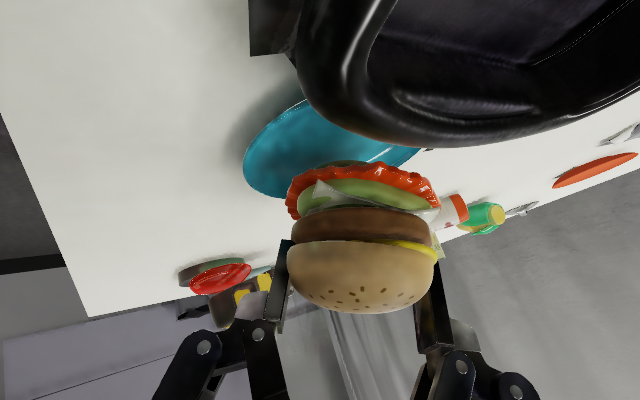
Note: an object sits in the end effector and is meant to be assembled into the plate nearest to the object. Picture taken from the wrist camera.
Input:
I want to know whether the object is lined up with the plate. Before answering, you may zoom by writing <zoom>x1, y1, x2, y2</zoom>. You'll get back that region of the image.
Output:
<zoom>140, 10, 490, 360</zoom>
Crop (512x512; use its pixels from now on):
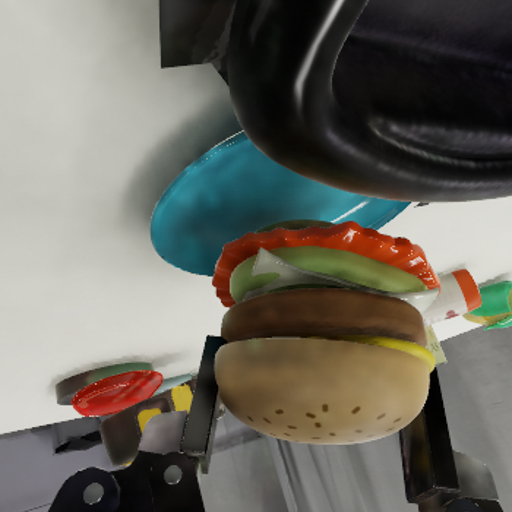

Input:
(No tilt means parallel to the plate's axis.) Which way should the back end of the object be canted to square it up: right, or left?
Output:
It should be canted right.

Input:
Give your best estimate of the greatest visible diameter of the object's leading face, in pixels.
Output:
124

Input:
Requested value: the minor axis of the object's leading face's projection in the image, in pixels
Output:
62

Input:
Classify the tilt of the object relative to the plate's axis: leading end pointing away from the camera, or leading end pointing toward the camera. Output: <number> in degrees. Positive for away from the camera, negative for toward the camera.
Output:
10

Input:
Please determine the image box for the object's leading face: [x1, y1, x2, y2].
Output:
[244, 215, 368, 277]

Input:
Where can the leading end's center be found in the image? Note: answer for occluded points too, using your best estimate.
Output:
(305, 250)

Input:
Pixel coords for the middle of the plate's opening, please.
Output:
(296, 216)

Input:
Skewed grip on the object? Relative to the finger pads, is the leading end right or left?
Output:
Left

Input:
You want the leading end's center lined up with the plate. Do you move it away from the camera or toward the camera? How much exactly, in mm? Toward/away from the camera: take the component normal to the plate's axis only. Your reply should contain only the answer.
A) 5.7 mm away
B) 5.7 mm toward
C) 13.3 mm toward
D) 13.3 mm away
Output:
C

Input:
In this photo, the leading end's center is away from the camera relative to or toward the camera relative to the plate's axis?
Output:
Away

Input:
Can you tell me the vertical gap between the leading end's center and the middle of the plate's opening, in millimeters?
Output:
7.9

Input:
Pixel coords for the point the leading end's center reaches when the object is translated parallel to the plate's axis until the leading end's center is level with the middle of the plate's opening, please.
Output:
(299, 232)
